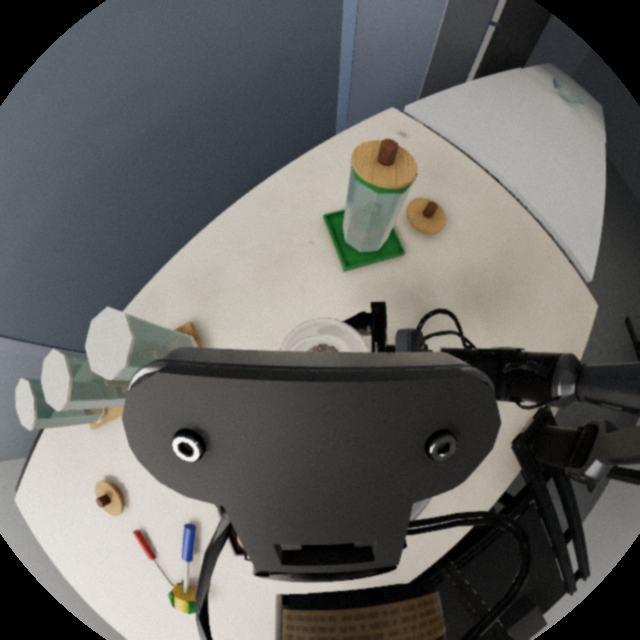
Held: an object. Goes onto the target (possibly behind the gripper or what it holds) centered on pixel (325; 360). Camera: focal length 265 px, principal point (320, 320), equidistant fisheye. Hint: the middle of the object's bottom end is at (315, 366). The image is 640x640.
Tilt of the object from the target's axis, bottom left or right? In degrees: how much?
Can't tell exactly from this view: probably between 34° left and 32° right. I'd look again from closer, or from another side.

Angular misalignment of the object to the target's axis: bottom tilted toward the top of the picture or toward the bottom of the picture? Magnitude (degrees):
Hard to tell from this view: somewhere between 24° up and 43° down. I'd look again from closer, or from another side.

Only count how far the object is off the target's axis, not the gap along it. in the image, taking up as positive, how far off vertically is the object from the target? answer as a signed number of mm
-5 mm
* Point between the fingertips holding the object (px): (315, 363)
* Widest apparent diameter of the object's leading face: 62 px
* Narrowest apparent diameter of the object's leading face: 61 px
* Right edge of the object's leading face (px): (346, 366)
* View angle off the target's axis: 3°

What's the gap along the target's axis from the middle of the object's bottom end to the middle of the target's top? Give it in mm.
Unclear from nearly end-on: about 0 to 21 mm. A look from the side would settle it.
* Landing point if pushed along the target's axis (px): (315, 366)
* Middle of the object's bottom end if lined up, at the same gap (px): (325, 360)
